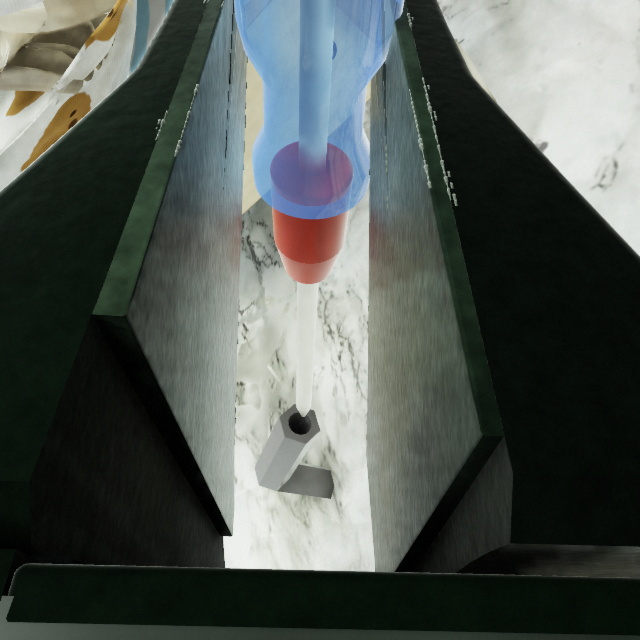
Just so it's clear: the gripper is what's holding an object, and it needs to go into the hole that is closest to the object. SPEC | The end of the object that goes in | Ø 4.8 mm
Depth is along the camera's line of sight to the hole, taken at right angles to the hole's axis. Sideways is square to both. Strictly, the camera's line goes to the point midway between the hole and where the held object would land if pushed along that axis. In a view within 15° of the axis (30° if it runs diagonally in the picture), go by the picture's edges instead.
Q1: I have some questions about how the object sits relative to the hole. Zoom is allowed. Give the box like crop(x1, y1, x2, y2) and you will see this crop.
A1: crop(260, 350, 360, 450)
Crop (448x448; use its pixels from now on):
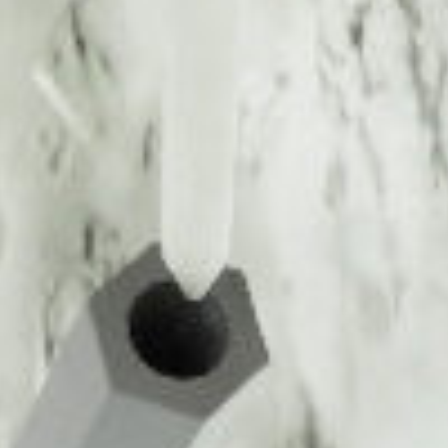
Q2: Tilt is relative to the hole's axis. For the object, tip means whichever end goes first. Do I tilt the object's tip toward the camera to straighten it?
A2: Yes.
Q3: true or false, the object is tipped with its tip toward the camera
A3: false
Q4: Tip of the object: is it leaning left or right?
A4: Right.
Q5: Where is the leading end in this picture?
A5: (194, 291)
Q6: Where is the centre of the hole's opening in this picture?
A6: (179, 329)
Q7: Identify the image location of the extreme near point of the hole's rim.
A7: (155, 372)
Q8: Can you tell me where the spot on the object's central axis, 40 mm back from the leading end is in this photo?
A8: (203, 39)
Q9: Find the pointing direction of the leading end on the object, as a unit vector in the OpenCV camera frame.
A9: [-0.04, 0.52, 0.85]
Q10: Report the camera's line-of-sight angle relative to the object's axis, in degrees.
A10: 22 degrees
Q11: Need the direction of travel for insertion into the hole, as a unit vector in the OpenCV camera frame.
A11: [-0.26, 0.55, 0.80]
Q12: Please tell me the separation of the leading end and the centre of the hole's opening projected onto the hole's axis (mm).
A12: 7.3 mm
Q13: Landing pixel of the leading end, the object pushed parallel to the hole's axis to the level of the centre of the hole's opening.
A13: (171, 331)
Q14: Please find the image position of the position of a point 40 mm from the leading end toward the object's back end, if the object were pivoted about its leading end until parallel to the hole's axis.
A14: (345, 20)
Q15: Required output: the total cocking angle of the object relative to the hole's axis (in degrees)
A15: 13 degrees
